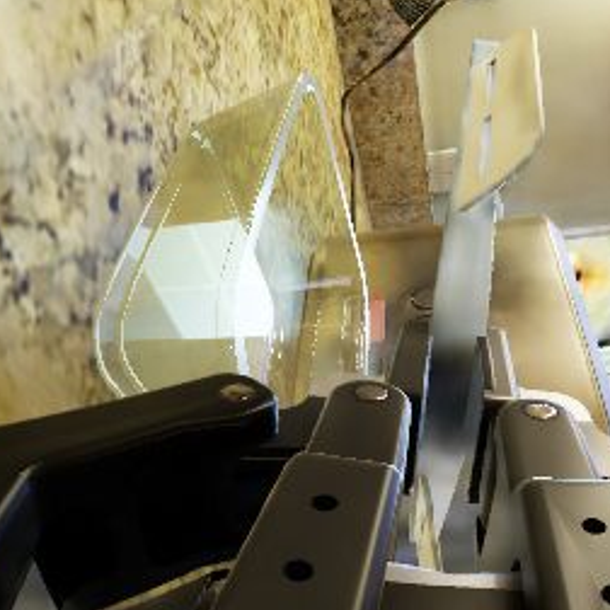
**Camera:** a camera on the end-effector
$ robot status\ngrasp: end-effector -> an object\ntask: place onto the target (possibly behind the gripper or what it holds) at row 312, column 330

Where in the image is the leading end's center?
[442, 300]

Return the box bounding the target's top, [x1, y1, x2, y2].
[211, 48, 370, 557]

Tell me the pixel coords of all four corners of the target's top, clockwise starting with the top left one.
[311, 48], [370, 295], [365, 557], [211, 363]

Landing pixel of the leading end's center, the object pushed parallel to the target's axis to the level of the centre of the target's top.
[331, 310]

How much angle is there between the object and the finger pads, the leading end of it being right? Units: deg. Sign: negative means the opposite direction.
-88.0

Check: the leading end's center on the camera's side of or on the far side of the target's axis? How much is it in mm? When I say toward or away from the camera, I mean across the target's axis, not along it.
Hard to tell from this view: somewhere between 10.0 mm to the camera's side and 9.0 mm to the far side. A closer look or another angle would help.

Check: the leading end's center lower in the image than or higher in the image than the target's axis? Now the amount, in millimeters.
Higher, 0.8 mm
